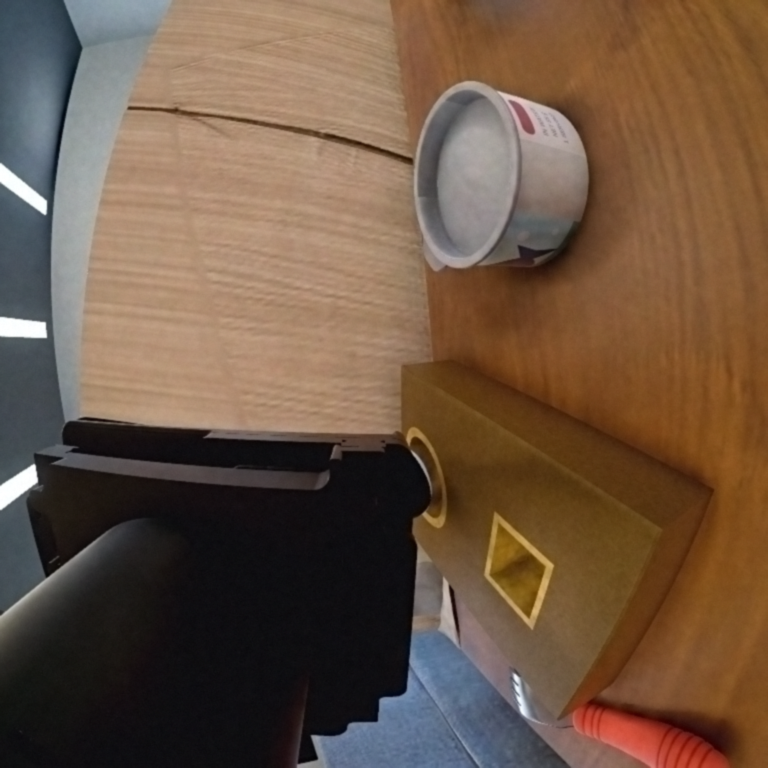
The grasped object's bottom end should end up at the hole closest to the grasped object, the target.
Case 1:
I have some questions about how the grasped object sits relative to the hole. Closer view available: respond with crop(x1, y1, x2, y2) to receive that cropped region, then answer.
crop(330, 360, 500, 530)
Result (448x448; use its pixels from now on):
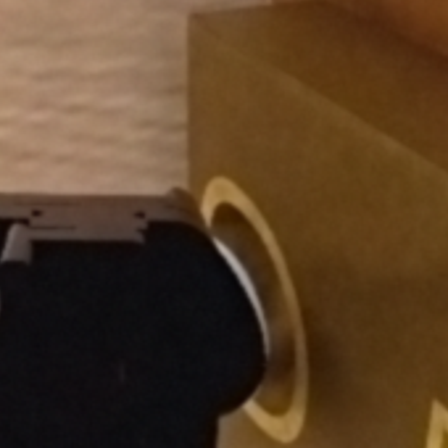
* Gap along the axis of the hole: 7.2 mm

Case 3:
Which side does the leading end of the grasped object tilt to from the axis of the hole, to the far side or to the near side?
Far side
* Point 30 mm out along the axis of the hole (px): (92, 344)
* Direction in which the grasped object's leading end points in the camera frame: [0.78, -0.04, 0.63]
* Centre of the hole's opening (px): (249, 309)
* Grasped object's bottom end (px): (212, 316)

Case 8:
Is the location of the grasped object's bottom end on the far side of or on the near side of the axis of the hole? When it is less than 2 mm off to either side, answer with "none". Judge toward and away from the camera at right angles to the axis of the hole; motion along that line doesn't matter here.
none
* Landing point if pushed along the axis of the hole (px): (248, 307)
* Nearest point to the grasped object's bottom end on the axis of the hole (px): (213, 317)
